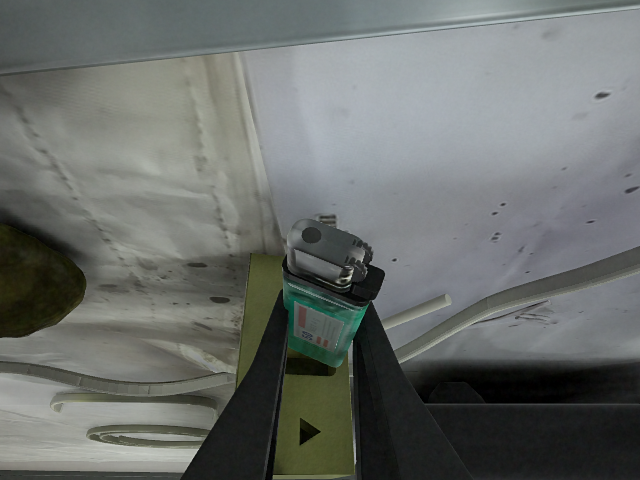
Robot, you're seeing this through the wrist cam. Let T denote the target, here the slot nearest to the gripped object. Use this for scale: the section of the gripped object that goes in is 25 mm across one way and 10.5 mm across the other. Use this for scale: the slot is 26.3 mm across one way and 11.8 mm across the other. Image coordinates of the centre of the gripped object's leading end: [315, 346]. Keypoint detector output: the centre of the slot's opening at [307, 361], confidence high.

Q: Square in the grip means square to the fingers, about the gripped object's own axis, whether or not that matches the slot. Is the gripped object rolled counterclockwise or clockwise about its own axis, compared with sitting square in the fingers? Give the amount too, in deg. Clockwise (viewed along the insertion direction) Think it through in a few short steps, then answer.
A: Across its leading end, its midline runs from [288, 334] to [343, 358]
Square in the fingers, that would run from [285, 345] to [345, 347]
So it's rolled about 22° clockwise
So: Clockwise, 22°

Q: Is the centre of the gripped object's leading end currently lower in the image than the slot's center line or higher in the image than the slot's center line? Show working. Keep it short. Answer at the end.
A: Leading end at [315, 346], slot at [307, 361]
Gap along the axis ≈ 15.1 mm
Pushed straight in, it lands at [308, 357]
Its miss has a component of 4.2 px up in the image
Scale that way ≈ 2.26 px/mm
Offset = 4.2 / 2.26 = 1.9 mm
So: Higher

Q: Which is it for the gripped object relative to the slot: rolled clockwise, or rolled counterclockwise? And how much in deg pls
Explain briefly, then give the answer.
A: Across its leading end, its midline runs from [288, 334] to [343, 358]
Matched to the slot, that would run from [285, 345] to [345, 346]
So it's rolled about 23° clockwise
So: Clockwise, 23°

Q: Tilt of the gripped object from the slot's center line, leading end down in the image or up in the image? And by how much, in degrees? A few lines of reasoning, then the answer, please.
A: Leading end at [315, 346]
50 mm back along its center line: [325, 296]
If it were straight, that would be at [350, 292]
The difference has a component of 5.7 px down in the image
At about 2.99 px/mm, that's 5.7 / 2.99 = 1.9 mm
Its tail end leans asin(1.9 / 50) = 2° that way, so its leading end points up in the image
So: Up, 2°

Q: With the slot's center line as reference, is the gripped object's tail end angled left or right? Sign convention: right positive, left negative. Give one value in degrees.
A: -9

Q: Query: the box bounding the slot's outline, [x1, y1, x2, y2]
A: [277, 347, 336, 376]

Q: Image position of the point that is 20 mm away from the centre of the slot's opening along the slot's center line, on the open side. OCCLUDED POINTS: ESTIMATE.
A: [317, 346]

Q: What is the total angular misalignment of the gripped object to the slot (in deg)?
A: 9°
